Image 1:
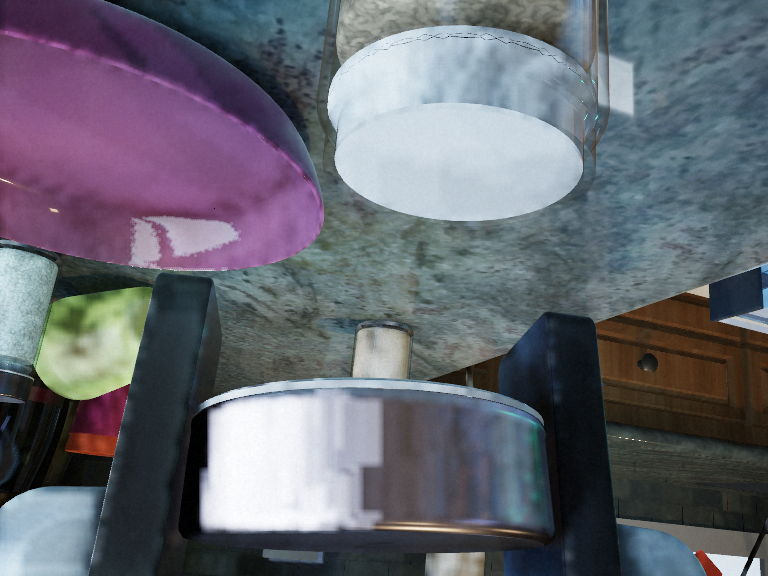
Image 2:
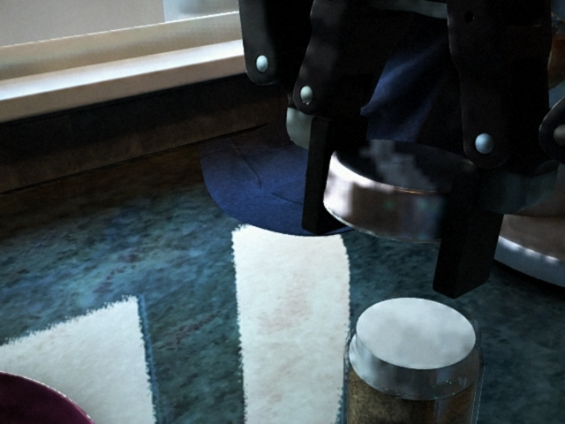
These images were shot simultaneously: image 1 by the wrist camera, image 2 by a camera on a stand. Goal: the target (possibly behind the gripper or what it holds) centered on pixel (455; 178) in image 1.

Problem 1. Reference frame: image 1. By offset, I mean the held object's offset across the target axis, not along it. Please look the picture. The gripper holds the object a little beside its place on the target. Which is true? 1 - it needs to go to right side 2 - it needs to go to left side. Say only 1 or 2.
1

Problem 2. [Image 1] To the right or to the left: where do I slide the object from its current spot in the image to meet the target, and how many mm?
To the right, 9.0 mm

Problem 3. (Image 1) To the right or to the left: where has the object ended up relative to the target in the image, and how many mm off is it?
To the left, 9.0 mm

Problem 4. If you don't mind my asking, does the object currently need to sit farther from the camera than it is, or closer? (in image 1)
farther

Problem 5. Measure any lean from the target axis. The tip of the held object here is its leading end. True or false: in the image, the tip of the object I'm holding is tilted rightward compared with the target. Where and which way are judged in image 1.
False

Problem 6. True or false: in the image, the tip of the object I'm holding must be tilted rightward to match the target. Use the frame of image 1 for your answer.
True

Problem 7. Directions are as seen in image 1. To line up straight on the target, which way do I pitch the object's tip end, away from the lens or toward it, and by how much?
Toward the lens, 6°

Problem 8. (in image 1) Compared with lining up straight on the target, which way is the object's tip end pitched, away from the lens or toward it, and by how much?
Away from the lens, 6°

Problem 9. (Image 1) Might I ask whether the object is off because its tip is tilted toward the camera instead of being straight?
No
